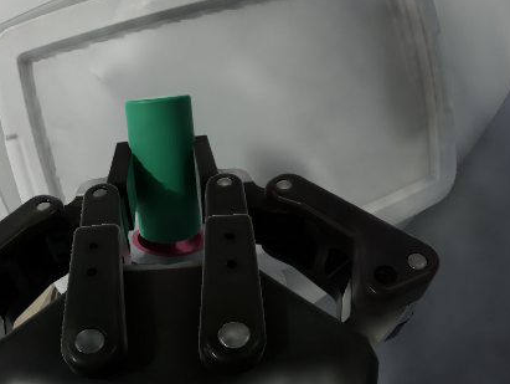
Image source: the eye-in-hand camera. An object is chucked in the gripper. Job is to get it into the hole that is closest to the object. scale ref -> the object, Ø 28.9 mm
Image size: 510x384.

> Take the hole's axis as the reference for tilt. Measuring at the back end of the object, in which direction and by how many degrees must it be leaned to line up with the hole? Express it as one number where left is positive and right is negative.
-6°
